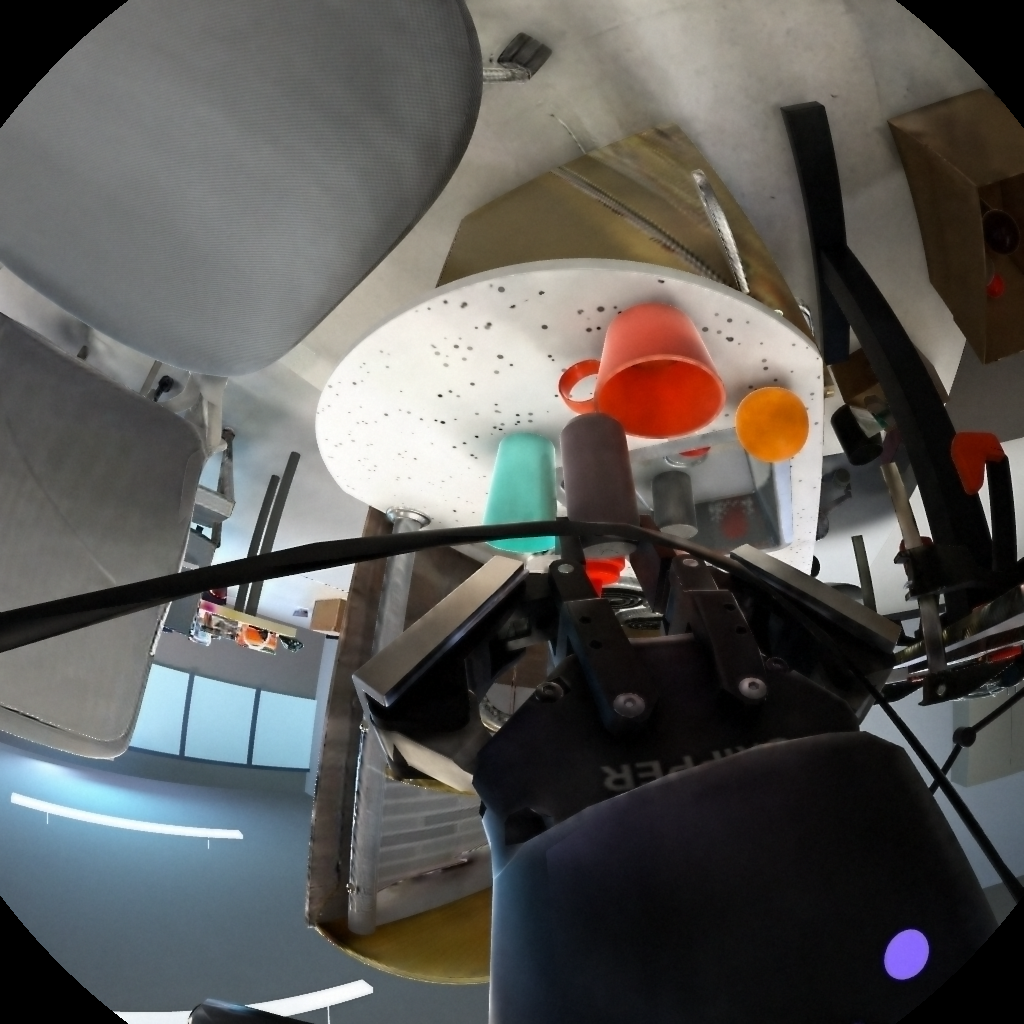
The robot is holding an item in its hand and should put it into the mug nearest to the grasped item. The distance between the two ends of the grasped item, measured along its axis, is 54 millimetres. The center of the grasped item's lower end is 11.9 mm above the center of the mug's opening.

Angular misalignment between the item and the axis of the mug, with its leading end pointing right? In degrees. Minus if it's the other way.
-7
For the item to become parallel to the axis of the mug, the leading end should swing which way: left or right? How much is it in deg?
right, 7°
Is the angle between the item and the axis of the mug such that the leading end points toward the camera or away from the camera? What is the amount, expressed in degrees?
toward, 4°
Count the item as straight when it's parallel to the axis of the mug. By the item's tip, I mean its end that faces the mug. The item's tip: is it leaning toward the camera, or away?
toward
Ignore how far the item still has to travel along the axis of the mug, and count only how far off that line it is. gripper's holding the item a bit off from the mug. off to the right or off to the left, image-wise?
to the left
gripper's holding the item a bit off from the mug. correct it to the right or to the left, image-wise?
to the right
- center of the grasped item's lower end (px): (591, 427)
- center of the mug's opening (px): (660, 402)
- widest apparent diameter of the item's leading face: 58 px
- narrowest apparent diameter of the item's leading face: 31 px
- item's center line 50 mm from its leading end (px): (606, 540)
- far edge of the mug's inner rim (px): (658, 437)
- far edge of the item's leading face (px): (593, 442)
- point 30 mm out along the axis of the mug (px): (666, 461)
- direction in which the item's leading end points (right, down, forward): [-0.04, -0.92, 0.38]
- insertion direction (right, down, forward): [0.09, -0.91, 0.41]
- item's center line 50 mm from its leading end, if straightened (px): (590, 539)
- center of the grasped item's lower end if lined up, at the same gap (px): (662, 424)
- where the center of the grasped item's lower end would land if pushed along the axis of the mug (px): (591, 405)
